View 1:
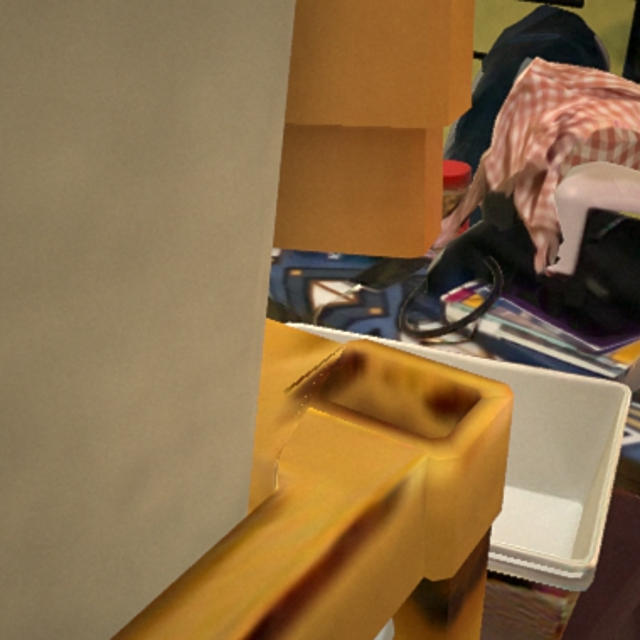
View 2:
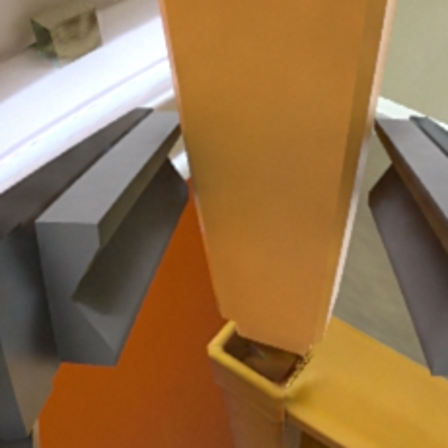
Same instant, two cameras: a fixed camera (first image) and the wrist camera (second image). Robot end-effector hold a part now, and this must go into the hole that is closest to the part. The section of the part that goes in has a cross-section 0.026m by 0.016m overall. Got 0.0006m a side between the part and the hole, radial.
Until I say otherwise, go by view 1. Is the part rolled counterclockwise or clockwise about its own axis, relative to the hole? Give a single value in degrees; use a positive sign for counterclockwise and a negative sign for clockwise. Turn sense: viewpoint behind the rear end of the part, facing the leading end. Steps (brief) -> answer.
Across its leading end, its midline runs from [281, 233] to [433, 243]
Matched to the hole, that would run from [293, 227] to [424, 250]
So it's rolled about 17° counterclockwise
=> 17
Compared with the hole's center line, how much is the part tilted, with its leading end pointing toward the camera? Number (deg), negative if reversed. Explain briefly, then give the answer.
If it were straight, the part would be seen about 66° from end-on
It's seen about 73° from end-on
Its rear end leans 73 - 66 = 7° away from the camera, so its leading end points toward the camera
=> 7
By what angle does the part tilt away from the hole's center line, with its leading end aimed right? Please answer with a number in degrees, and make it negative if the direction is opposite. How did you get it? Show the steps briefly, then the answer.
Leading end at [355, 238]
20 mm back along its center line: [351, 110]
If it were straight, that would be at [352, 113]
The difference has a component of 1.1 px left
At about 6.62 px/mm, that's 1.1 / 6.62 = 0.2 mm
Its rear end leans asin(0.2 / 20) = 1° that way, so its leading end points right
=> 1
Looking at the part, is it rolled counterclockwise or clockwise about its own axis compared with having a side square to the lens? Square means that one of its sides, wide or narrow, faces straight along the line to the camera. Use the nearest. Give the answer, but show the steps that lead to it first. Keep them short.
Across its leading end, its midline runs from [281, 233] to [433, 243]
Square to the camera, that would run from [276, 240] to [434, 236]
So it's rolled about 18° clockwise
=> clockwise
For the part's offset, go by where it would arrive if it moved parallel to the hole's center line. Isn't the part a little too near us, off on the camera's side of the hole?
No
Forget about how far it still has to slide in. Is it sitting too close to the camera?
No
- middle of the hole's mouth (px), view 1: [398, 393]
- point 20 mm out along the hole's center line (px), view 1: [399, 294]
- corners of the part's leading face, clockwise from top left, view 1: [263, 247], [298, 220], [443, 230], [421, 259]
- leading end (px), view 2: [278, 324]
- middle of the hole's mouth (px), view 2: [260, 351]
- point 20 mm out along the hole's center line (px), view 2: [258, 325]
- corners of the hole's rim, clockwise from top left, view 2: [245, 318], [301, 352], [276, 386], [219, 349]
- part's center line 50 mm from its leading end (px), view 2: [279, 251]
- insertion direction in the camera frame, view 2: [0.00, 0.63, 0.77]
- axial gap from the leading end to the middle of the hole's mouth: 28.3 mm
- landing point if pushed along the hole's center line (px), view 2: [278, 360]
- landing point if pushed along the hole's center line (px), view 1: [359, 381]
